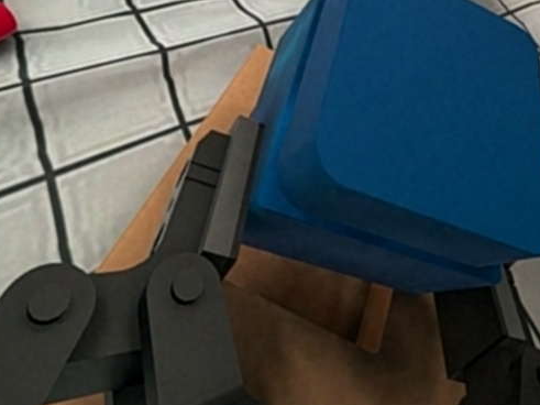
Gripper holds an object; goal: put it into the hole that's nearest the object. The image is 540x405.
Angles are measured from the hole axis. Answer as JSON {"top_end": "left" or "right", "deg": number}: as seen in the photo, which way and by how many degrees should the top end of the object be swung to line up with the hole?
{"top_end": "left", "deg": 8}
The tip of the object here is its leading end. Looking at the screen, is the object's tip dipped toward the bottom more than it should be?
No
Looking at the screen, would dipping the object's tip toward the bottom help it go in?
Yes
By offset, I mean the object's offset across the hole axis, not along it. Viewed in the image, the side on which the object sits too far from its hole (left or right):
Right
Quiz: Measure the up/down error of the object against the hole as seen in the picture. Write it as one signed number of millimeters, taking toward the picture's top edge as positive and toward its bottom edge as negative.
+7 mm
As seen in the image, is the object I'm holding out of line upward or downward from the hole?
upward
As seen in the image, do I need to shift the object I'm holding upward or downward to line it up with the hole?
downward
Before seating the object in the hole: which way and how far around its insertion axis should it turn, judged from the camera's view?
clockwise 12°
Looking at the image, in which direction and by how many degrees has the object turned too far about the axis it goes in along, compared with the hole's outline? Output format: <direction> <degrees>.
counterclockwise 12
